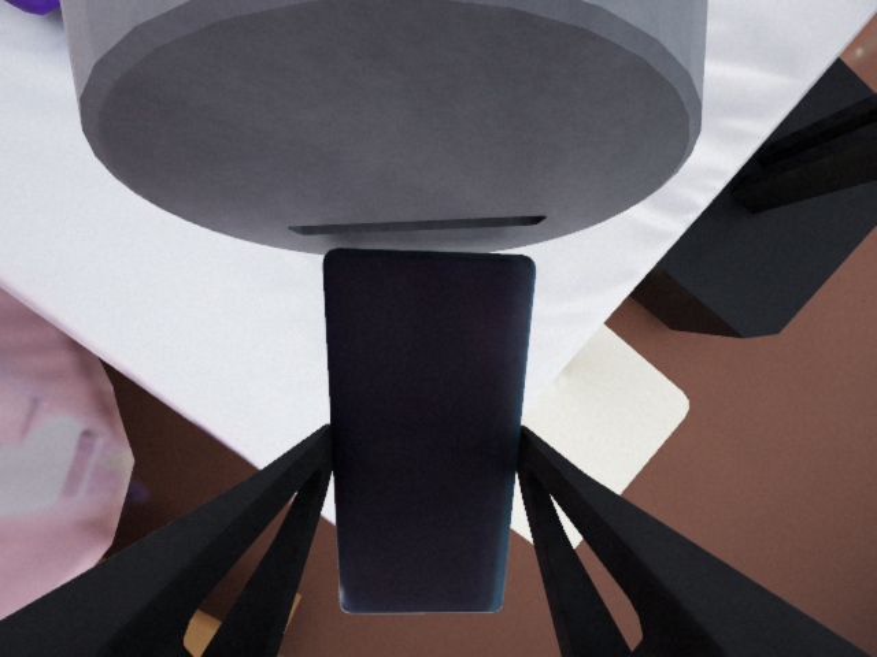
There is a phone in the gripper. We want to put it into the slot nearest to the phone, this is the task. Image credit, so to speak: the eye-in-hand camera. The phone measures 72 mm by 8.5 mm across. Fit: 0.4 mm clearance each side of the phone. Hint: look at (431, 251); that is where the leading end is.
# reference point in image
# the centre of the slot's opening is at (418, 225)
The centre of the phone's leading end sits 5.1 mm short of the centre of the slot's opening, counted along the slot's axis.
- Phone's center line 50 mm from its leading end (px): (427, 389)
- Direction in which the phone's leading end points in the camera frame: [0.03, -0.98, -0.19]
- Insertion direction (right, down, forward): [-0.04, -0.99, -0.10]
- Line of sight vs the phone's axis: 84°
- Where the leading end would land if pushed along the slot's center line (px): (430, 236)

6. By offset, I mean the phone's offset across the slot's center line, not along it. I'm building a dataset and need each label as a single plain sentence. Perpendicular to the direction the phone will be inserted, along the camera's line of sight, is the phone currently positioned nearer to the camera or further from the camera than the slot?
It is positioned further from the camera.

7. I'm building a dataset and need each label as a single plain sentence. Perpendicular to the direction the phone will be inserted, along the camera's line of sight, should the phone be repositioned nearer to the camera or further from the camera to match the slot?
It should be repositioned nearer to the camera.

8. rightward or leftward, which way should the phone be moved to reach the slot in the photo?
leftward

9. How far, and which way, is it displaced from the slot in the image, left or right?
4 mm right

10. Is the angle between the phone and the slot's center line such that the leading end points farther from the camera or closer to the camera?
Closer
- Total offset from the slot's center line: 13 mm
